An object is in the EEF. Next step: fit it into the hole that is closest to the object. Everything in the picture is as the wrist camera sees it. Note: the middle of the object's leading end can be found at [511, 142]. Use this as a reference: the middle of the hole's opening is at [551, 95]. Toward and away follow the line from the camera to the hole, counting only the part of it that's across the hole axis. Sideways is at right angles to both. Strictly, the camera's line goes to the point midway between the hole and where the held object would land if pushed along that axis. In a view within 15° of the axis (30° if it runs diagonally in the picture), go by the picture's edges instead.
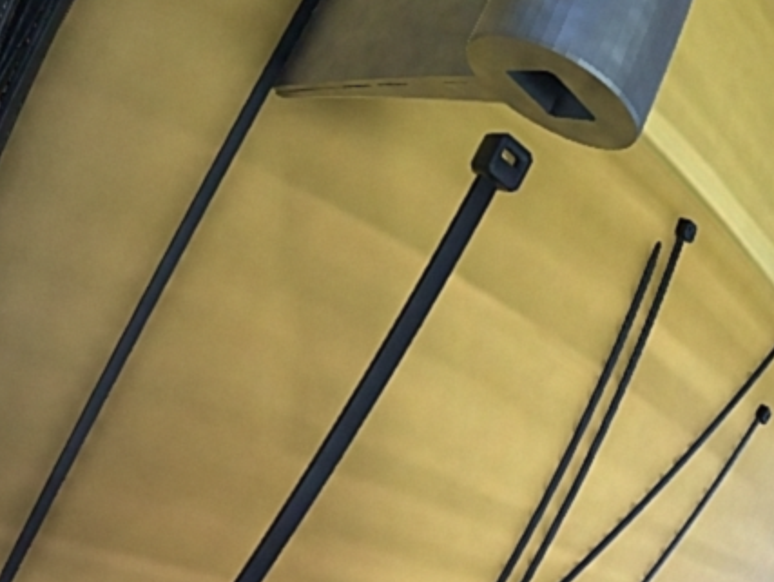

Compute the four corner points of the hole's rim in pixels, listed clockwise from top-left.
[503, 70], [551, 70], [598, 121], [550, 116]
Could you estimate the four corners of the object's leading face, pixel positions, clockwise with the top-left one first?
[486, 129], [506, 129], [537, 156], [517, 155]
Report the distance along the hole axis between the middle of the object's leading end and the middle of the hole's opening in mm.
6.1 mm
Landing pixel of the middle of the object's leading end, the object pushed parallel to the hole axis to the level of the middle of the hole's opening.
[532, 99]
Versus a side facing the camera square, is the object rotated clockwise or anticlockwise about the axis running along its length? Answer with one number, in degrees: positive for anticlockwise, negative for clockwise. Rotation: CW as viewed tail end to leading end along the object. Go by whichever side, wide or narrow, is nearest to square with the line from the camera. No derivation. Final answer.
-31
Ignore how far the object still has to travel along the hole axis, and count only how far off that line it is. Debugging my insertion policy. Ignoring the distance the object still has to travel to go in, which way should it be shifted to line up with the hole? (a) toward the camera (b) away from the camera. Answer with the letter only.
a
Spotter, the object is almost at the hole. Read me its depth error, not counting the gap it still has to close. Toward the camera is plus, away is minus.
-3.8 mm
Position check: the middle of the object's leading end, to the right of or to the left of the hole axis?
Left
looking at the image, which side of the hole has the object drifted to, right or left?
left
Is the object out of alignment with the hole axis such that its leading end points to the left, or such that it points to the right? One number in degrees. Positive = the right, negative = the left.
+2
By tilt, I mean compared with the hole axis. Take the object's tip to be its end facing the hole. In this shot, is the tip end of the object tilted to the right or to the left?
It's tilted to the right.
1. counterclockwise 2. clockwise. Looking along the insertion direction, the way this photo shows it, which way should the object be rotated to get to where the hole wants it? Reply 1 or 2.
2
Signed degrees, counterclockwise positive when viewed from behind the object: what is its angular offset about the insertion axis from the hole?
+7
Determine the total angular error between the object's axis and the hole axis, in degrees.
2 deg
